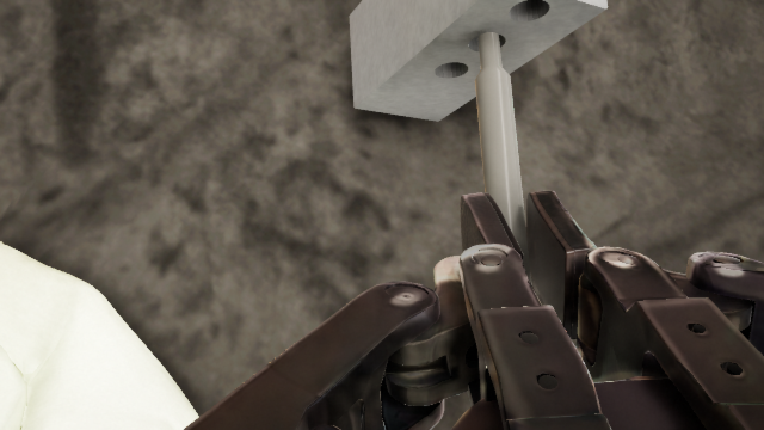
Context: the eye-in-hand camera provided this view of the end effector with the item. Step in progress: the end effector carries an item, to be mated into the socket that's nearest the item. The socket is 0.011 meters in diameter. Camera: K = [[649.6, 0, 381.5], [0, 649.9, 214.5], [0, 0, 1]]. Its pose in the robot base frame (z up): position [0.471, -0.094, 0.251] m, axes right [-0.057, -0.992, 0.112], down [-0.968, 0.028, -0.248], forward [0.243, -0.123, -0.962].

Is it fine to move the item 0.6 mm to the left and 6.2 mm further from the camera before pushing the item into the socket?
Yes. It's already straight, so go ahead.

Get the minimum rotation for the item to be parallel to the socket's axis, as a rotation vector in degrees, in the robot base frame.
[0, 1, 0]

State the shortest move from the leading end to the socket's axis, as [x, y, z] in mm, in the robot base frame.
[0.0, -1.4, -6.1]

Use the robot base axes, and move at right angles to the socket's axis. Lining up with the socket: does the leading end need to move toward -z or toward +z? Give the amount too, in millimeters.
-z, 6.1 mm

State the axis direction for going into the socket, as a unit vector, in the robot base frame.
[1.00, 0.00, 0.00]

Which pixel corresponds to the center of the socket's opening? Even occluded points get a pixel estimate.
(487, 43)

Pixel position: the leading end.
(488, 37)

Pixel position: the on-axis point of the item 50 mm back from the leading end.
(504, 204)

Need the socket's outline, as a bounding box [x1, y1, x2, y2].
[468, 33, 505, 52]

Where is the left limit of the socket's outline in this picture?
(468, 45)

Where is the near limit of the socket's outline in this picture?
(485, 34)

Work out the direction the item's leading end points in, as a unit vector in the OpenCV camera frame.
[-0.05, -0.97, 0.23]

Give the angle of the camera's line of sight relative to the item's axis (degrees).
63°

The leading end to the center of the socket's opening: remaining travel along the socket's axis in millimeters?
1.5 mm

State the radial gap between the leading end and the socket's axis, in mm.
6.2 mm
